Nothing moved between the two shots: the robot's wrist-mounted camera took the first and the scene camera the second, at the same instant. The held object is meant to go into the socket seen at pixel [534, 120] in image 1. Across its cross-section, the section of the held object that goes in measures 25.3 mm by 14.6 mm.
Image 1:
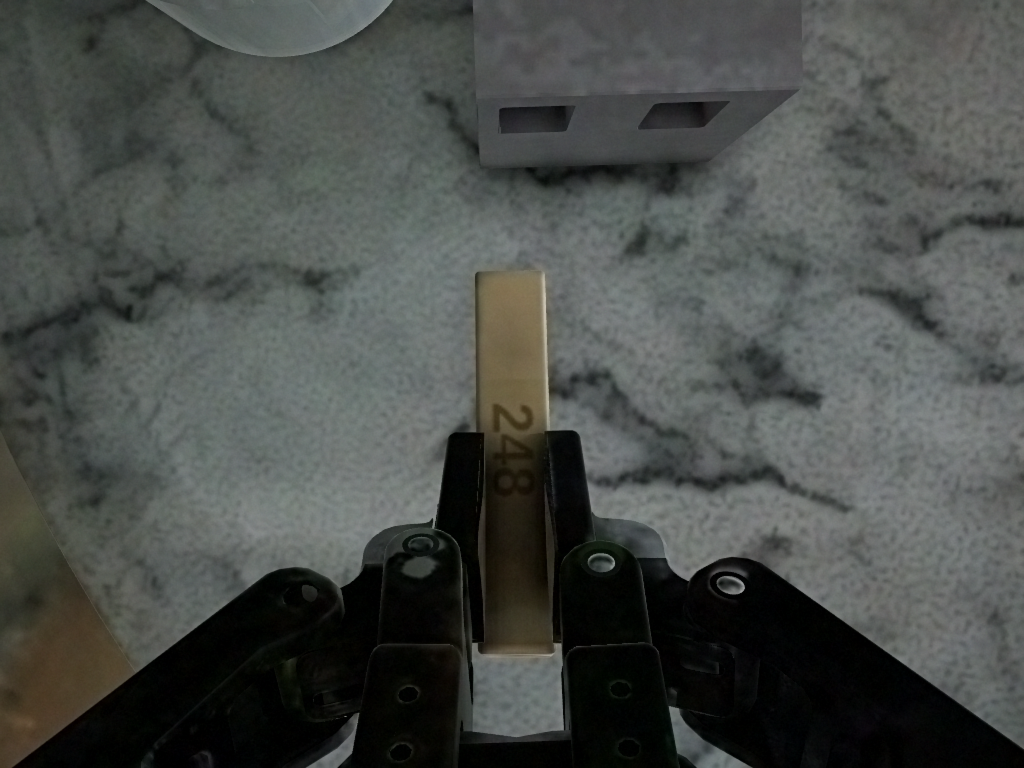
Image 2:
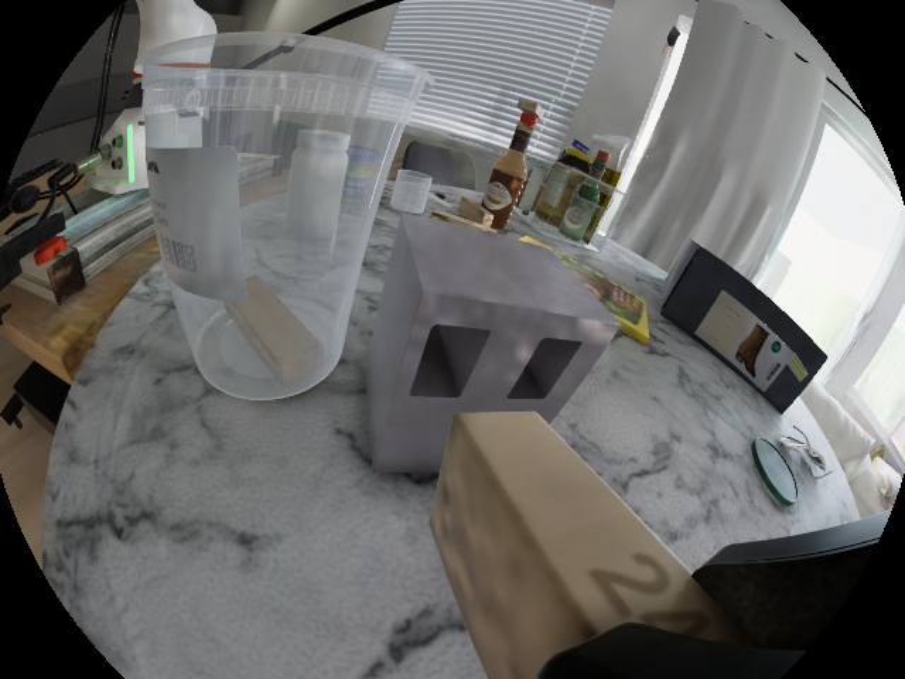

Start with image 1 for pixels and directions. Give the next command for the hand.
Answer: Swing the held object's back end 20.1° farther from the camera, pivoting on its leading end. Move the held object 6.5 mm right and 12.3 mm farther from the camera. Then guide it straight in.
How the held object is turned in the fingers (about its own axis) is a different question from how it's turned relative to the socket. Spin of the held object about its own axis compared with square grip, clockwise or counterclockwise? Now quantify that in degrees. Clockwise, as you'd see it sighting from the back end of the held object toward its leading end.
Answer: 0.1° counterclockwise
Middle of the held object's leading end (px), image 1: x=510, y=292
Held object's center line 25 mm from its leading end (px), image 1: x=511, y=404
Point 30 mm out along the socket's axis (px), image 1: x=539, y=254
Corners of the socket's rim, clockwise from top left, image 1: x=499, y=107, x=576, y=105, x=565, y=131, x=498, y=133
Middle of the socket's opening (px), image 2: x=447, y=365
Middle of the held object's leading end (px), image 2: x=478, y=471
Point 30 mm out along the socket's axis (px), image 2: x=476, y=460
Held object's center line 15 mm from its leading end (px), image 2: x=515, y=540
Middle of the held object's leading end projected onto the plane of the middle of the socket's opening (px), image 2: x=435, y=328
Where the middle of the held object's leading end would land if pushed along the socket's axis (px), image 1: x=504, y=108
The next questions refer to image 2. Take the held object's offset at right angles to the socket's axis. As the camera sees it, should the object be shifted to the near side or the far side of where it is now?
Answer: the far side
